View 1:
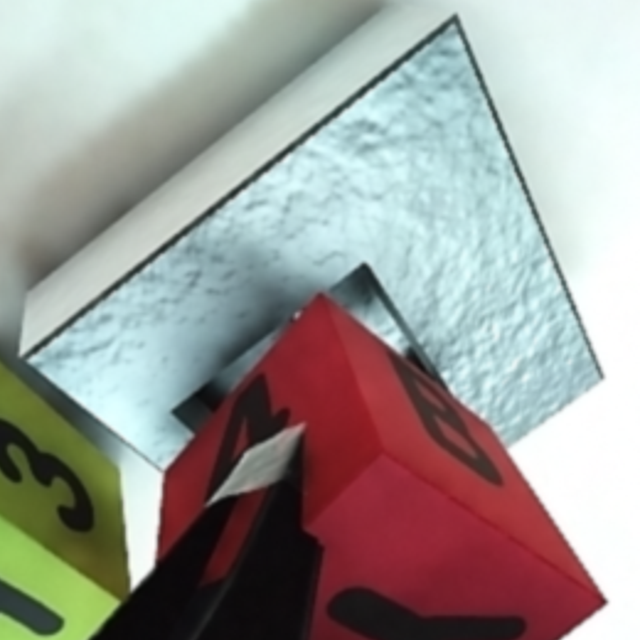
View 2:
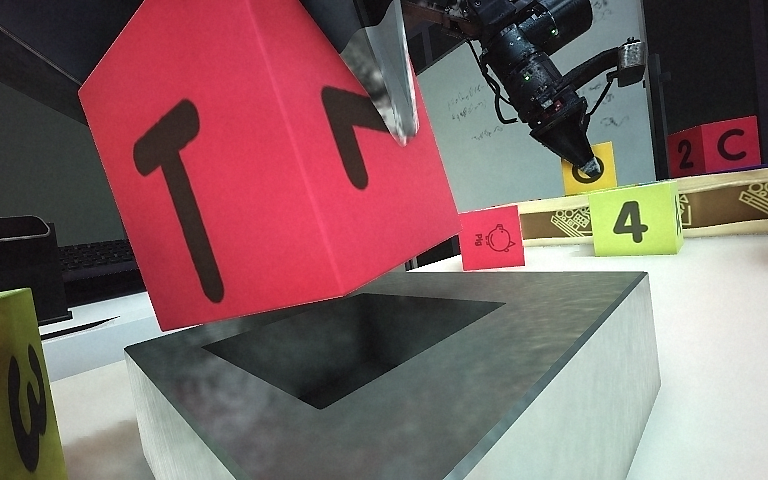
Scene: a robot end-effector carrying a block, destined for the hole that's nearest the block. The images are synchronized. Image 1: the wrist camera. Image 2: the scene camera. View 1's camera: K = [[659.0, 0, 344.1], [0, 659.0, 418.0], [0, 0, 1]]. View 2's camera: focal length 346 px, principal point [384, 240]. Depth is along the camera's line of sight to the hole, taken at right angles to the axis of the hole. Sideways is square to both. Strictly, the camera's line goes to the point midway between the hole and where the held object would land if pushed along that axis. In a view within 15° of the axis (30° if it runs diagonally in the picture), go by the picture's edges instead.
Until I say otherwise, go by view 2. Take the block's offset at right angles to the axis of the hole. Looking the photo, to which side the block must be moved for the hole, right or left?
Right
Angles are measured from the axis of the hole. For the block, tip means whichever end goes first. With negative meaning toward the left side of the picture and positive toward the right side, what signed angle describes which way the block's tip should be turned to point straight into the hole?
-9°
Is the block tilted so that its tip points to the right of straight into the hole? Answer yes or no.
yes
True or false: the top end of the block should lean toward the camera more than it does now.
True
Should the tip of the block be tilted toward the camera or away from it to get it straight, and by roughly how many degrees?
Away from the camera, 2°
